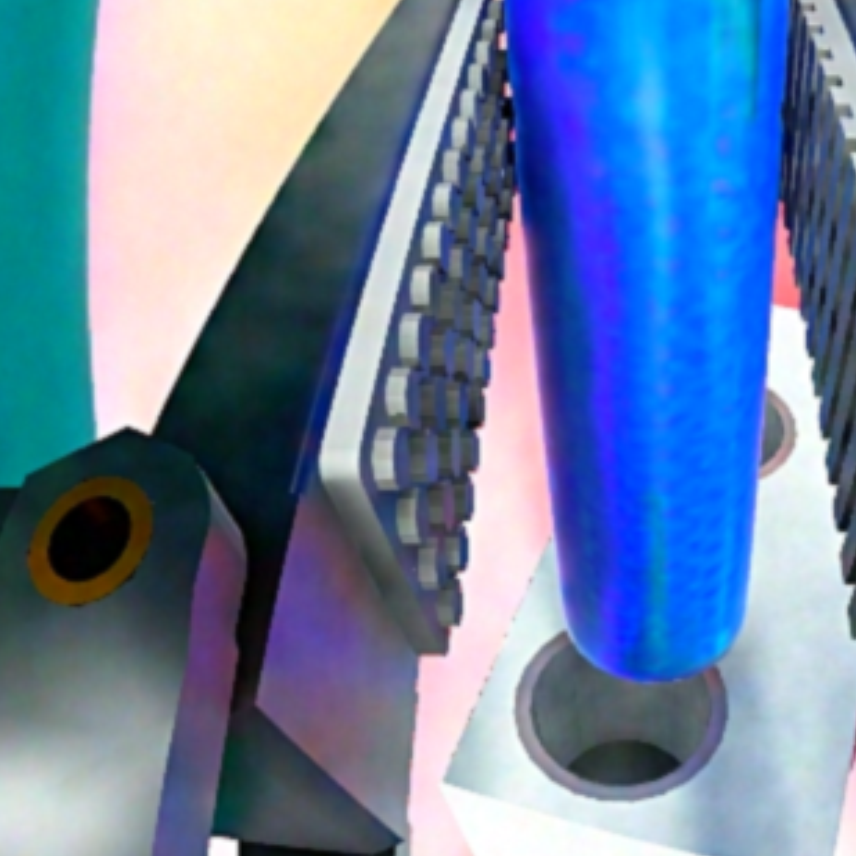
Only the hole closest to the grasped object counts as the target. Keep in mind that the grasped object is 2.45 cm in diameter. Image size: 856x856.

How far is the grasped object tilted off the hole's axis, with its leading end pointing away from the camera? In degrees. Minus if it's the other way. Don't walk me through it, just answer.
-6

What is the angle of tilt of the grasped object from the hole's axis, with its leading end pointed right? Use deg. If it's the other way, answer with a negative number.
1

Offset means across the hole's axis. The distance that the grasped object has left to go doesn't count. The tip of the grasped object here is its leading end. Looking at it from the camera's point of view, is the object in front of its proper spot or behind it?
behind

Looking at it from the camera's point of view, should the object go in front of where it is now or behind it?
front

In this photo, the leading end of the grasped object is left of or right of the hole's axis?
Right

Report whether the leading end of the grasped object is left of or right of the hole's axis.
Right
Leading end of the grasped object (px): [655, 618]
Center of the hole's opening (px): [620, 704]
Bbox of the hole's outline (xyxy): [529, 629, 711, 786]
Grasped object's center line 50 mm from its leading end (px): [650, 302]
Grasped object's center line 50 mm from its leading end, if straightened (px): [659, 331]
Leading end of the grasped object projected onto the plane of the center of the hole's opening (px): [654, 669]
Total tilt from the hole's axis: 6°
